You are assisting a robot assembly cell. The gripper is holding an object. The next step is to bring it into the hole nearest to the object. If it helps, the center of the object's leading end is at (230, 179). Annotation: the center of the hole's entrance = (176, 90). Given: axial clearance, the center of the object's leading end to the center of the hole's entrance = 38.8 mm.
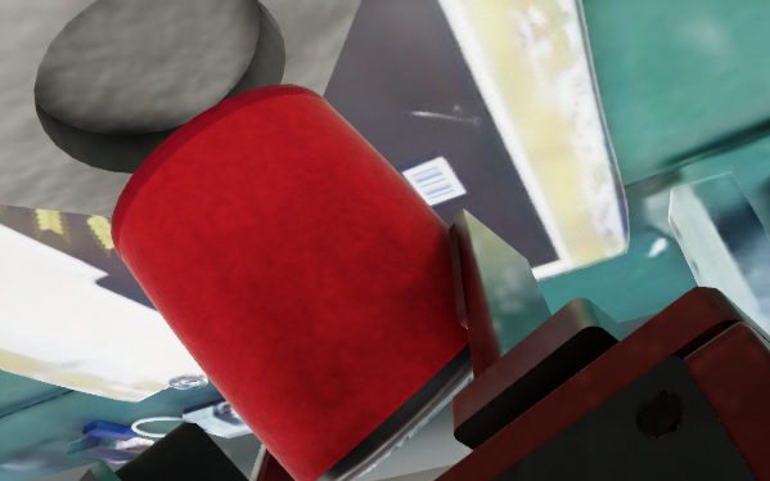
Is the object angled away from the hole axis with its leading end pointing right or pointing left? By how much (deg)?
Left, 8°

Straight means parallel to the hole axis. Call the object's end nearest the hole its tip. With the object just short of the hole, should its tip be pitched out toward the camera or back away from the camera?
Back away from the camera

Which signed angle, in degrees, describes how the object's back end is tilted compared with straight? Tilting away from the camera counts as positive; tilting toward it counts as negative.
+6°

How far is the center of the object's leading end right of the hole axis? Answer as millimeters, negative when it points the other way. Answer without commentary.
-0.5

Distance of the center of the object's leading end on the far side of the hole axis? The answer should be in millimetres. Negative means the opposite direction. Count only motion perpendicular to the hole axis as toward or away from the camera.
-0.8
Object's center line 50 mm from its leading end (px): (336, 303)
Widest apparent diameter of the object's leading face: 255 px
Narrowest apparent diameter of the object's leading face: 122 px
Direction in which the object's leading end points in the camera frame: [-0.66, -0.73, 0.15]
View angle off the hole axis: 48°
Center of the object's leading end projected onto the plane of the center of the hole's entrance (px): (174, 89)
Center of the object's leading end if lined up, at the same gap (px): (232, 180)
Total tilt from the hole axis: 10°
